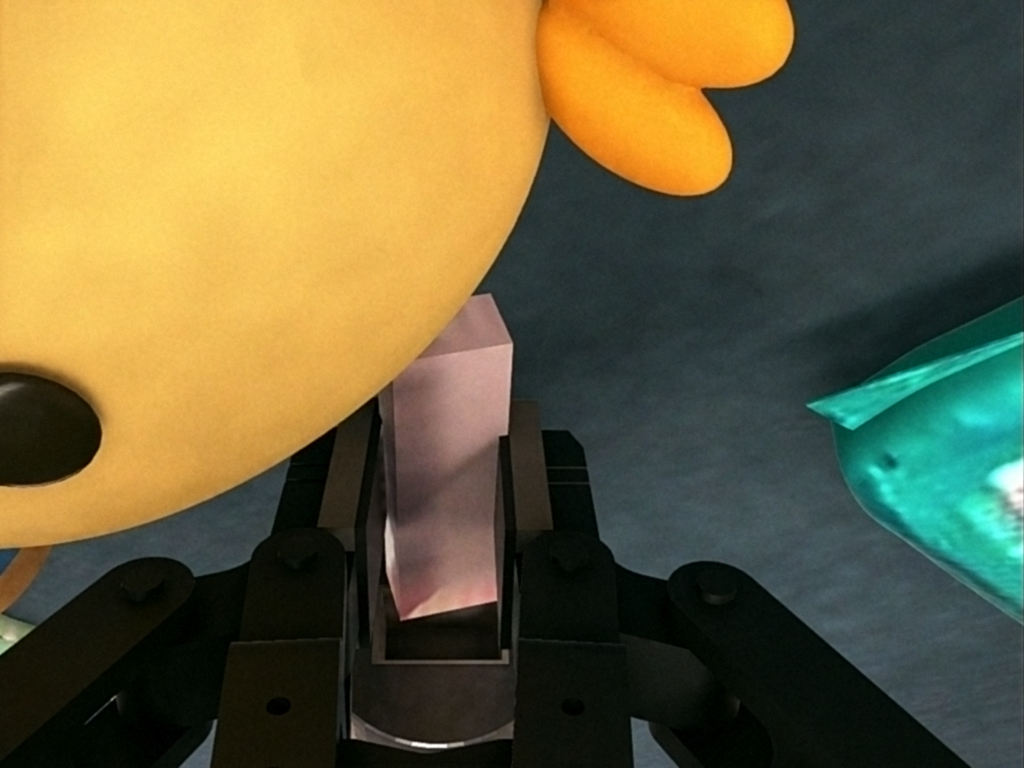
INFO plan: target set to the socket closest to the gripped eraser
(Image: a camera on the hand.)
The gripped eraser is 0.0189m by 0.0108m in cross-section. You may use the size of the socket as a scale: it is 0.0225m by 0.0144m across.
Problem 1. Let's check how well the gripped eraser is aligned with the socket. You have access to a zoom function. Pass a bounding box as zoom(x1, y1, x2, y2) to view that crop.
zoom(230, 358, 640, 768)
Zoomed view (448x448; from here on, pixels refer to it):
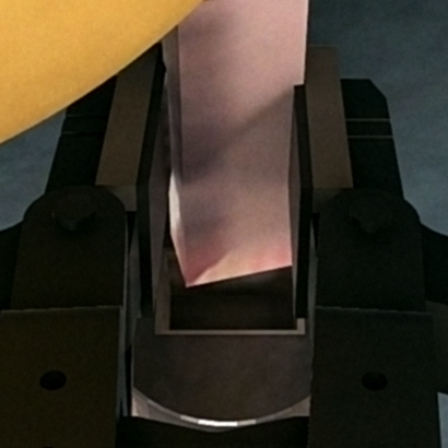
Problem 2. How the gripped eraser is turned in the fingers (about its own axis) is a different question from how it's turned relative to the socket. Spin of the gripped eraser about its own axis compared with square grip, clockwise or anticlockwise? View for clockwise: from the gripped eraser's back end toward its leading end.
Anticlockwise
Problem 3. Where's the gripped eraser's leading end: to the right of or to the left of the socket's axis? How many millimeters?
1 mm right
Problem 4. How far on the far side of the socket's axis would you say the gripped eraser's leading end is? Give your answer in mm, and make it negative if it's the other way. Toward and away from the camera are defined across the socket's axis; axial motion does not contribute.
6
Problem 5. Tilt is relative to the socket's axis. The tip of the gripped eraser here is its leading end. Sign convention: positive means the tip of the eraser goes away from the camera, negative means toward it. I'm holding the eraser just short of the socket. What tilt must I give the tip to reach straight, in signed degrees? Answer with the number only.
5
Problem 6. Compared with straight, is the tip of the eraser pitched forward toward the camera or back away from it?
The tip is pitched forward toward the camera.
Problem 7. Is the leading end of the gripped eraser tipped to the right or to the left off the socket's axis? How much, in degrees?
1° left
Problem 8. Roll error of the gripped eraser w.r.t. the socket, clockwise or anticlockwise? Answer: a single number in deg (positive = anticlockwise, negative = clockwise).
16
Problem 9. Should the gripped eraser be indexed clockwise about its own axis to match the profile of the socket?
Yes
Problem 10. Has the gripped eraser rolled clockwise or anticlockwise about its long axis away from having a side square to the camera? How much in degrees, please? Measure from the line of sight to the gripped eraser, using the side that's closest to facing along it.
16° anticlockwise
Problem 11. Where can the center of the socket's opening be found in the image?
x=230, y=290
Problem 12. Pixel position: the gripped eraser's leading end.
x=232, y=251
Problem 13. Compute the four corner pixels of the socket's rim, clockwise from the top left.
x=165, y=251, x=296, y=251, x=297, y=330, x=161, y=330
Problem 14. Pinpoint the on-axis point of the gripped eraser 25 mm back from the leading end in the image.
x=234, y=161
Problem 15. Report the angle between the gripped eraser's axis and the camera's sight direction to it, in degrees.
33
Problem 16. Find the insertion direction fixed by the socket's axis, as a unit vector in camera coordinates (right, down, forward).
[-0.04, 0.62, 0.78]
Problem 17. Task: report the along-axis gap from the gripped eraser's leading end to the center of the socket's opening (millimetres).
3
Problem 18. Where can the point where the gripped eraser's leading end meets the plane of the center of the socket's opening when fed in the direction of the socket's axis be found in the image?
x=232, y=258
